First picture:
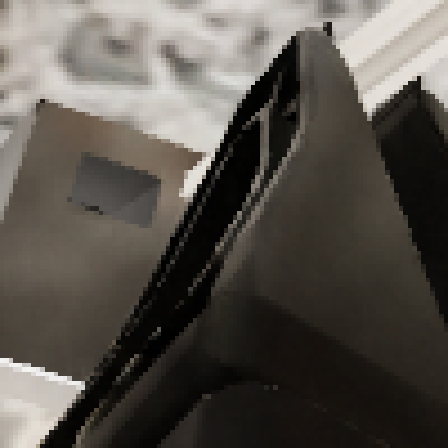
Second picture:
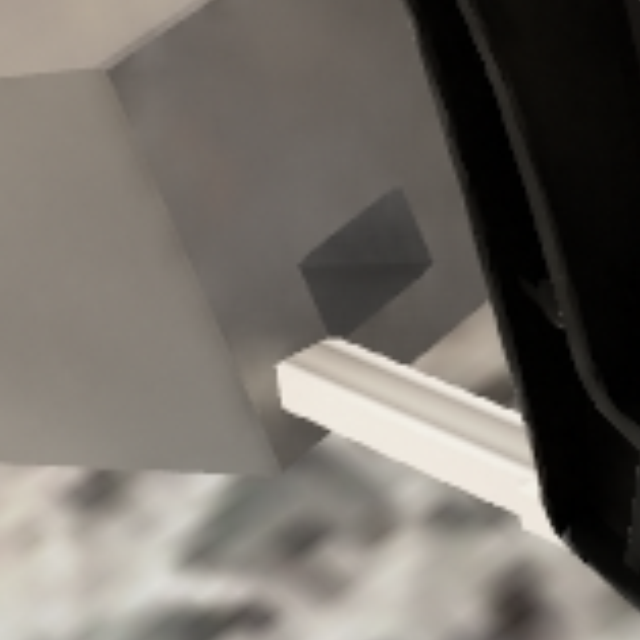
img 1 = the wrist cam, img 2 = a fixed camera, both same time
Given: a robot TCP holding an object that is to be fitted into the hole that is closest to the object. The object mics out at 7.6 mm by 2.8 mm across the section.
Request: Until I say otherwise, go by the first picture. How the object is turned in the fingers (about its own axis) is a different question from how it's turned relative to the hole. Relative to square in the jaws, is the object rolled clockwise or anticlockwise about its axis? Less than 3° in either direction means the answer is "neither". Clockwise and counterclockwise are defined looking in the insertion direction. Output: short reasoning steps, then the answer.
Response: Across its leading end, its midline runs from (181, 185) to (215, 204)
Square in the fingers, that would run from (181, 184) to (215, 204)
So it's rolled about 1° anticlockwise
Answer: neither
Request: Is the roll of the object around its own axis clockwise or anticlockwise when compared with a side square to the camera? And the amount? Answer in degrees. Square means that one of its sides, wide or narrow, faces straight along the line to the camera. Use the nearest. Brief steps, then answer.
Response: Across its leading end, its midline runs from (181, 185) to (215, 204)
Square to the camera, that would run from (187, 176) to (209, 213)
So it's rolled about 32° anticlockwise
Answer: 32° anticlockwise
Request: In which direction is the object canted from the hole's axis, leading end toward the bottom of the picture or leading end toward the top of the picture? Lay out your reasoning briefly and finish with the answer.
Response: Leading end at (198, 194)
50 mm back along its center line: (411, 34)
If it were straight, that would be at (334, 113)
The difference has a component of 92.2 px toward the top of the picture
At about 9.57 px/mm, that's 92.2 / 9.57 = 9.6 mm
Its rear end leans asin(9.6 / 50) = 11° that way, so its leading end points toward the bottom of the picture
Answer: Down
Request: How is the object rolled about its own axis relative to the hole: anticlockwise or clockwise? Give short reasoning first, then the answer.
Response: Across its leading end, its midline runs from (181, 185) to (215, 204)
Matched to the hole, that would run from (180, 187) to (216, 201)
So it's rolled about 7° clockwise
Answer: Clockwise
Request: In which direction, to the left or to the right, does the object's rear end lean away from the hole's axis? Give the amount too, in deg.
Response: 12° right
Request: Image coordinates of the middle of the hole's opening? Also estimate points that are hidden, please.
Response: (116, 190)
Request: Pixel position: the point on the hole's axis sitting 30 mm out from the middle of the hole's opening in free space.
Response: (177, 145)
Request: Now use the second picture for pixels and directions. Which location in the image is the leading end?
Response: (304, 369)
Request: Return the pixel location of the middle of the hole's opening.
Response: (367, 263)
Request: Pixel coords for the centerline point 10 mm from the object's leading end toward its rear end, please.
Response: (406, 414)
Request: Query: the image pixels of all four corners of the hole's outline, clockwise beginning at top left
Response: (296, 262), (399, 182), (434, 265), (333, 347)
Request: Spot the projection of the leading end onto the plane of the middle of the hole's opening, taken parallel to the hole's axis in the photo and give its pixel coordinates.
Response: (284, 369)
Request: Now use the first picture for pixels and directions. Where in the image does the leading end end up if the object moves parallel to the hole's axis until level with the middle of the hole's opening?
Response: (194, 197)
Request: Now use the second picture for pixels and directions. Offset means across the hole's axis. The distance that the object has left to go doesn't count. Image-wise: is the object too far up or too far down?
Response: Too far down
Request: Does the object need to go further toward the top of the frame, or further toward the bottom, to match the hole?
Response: Further toward the top
